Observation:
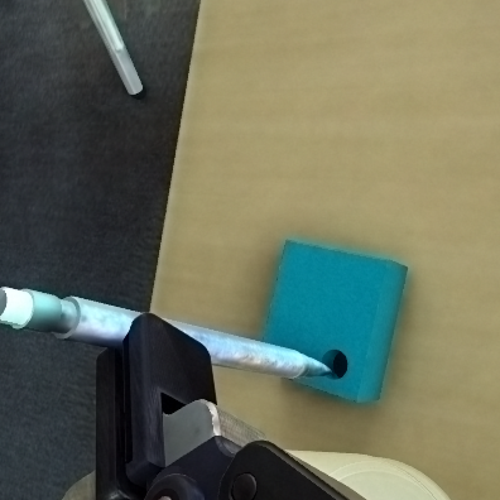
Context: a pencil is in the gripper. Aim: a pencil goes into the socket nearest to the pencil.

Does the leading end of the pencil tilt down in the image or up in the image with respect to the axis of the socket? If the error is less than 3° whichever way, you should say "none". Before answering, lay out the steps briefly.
Leading end at (331, 372)
50 mm back along its center line: (262, 356)
If it were straight, that would be at (261, 371)
The difference has a component of 15.0 px up in the image
At about 3.47 px/mm, that's 15.0 / 3.47 = 4.3 mm
Its back end leans asin(4.3 / 50) = 5° that way, so its leading end points down in the image
Answer: down
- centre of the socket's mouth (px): (334, 364)
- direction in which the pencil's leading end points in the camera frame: [0.52, 0.28, 0.81]
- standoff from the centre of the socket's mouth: 1.4 mm
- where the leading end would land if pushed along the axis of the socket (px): (333, 372)
